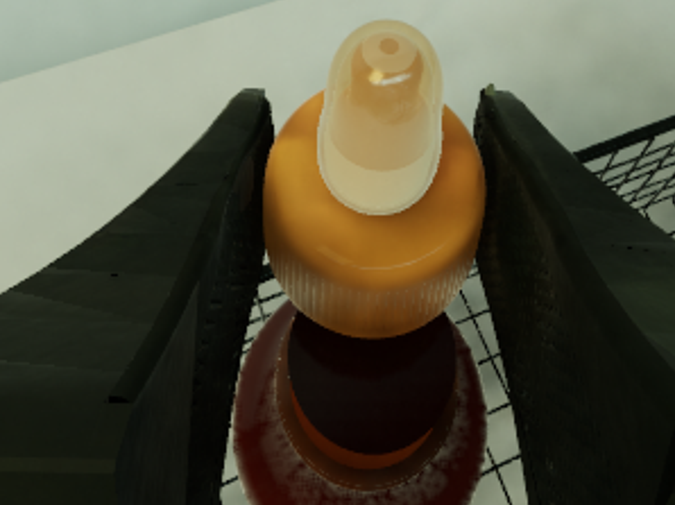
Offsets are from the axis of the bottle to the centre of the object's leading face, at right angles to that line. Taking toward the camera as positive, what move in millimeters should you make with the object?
16 mm

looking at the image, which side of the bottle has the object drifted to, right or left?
left

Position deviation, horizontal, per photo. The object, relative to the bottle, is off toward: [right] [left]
Left

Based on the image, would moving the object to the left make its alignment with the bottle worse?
Yes
